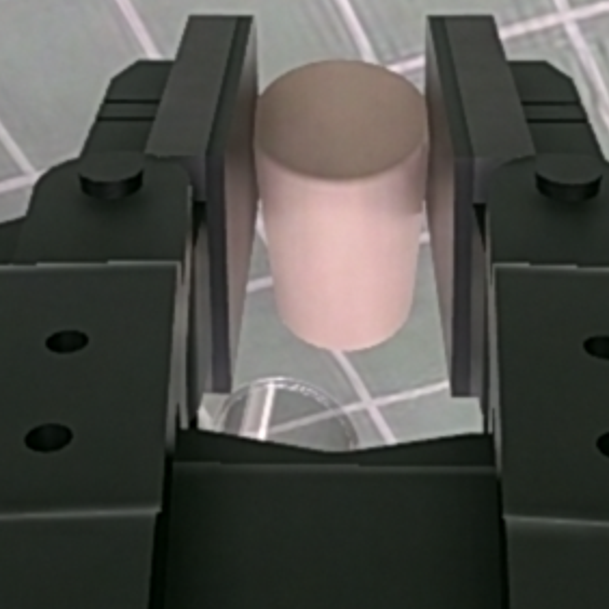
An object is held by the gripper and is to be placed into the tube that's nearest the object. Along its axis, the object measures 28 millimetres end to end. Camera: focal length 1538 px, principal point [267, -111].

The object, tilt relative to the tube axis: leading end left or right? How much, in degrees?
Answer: Right, 11°
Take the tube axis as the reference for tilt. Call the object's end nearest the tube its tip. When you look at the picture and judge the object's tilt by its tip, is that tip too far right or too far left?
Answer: The tip is too far right.
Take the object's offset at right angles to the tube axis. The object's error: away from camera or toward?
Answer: Toward the camera.
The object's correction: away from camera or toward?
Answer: Away from the camera.
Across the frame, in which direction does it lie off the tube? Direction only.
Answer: right
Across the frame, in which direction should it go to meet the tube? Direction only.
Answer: left
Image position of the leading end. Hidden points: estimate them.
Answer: [343, 298]
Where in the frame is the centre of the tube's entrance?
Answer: [285, 441]
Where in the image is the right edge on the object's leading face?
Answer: [411, 309]
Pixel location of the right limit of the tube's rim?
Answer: [351, 461]
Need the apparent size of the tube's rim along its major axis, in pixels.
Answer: 137 px
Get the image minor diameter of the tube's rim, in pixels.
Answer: 115 px
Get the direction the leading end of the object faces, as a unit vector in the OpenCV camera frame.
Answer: [0.04, 0.82, 0.57]
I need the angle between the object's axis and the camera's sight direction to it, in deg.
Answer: 40°
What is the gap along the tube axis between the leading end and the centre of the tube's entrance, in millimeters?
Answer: 31.2 mm
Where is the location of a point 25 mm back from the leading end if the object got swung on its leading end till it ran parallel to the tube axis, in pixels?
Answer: [387, 139]
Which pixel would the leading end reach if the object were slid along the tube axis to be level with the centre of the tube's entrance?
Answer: [298, 463]
